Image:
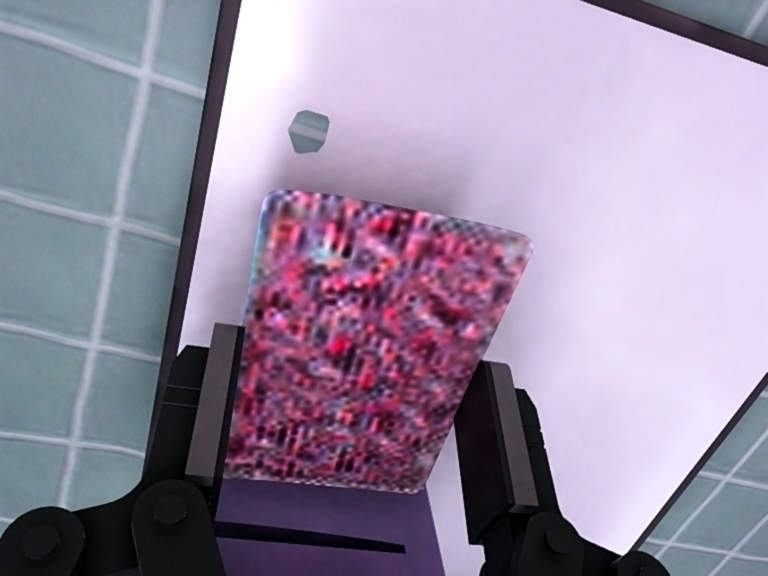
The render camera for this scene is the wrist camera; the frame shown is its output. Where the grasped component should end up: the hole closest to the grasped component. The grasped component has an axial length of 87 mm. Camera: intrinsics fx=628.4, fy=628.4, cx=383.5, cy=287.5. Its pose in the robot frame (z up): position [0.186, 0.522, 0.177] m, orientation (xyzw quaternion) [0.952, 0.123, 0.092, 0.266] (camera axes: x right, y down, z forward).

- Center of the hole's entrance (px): (304, 537)
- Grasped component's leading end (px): (322, 484)
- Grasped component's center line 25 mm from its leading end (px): (341, 422)
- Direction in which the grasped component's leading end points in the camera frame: [-0.25, 0.81, 0.54]
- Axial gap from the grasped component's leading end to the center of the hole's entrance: 19 mm
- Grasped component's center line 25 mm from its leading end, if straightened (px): (345, 418)
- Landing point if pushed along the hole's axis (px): (307, 528)

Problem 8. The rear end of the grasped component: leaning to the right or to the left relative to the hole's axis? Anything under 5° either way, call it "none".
none

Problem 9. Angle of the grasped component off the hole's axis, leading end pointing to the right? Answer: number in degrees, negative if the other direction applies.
+1

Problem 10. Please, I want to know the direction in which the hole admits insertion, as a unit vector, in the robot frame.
[0.00, -1.00, 0.00]

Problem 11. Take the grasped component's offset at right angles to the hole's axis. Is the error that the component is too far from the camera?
Yes

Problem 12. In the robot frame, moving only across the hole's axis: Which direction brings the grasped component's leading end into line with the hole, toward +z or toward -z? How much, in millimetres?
+z, 3 mm

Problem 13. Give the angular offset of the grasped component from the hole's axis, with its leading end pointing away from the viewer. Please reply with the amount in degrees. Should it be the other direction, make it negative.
+4

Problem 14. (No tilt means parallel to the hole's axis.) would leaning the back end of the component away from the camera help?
yes

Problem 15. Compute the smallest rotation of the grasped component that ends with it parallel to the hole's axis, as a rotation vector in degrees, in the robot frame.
[-3, 0, -2]
